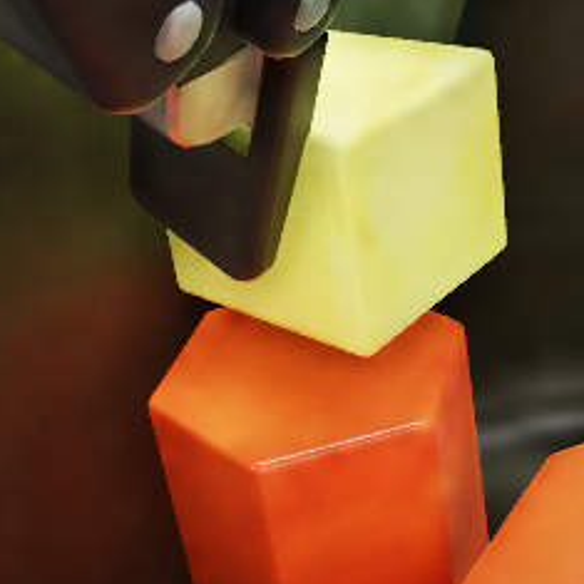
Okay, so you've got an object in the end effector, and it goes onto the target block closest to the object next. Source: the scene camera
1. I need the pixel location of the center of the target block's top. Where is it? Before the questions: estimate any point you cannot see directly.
(306, 360)

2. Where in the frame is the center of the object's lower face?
(341, 271)

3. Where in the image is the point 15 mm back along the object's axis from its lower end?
(327, 169)

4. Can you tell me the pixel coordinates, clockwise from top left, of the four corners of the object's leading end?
(175, 291), (319, 200), (510, 249), (369, 364)

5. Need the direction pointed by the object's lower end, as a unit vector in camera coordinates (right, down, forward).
[0.15, 0.91, 0.39]

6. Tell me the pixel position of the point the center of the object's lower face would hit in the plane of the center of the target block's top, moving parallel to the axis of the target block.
(348, 314)

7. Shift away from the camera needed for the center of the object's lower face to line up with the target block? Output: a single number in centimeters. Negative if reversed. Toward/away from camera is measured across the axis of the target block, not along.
-0.92

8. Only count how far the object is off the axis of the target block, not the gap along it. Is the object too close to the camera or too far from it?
Too far

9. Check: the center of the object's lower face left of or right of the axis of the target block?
Right

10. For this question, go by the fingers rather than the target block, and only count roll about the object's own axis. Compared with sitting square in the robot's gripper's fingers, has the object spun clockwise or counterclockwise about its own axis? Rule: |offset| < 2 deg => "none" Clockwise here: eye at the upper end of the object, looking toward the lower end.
none

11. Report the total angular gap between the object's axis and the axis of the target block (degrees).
1
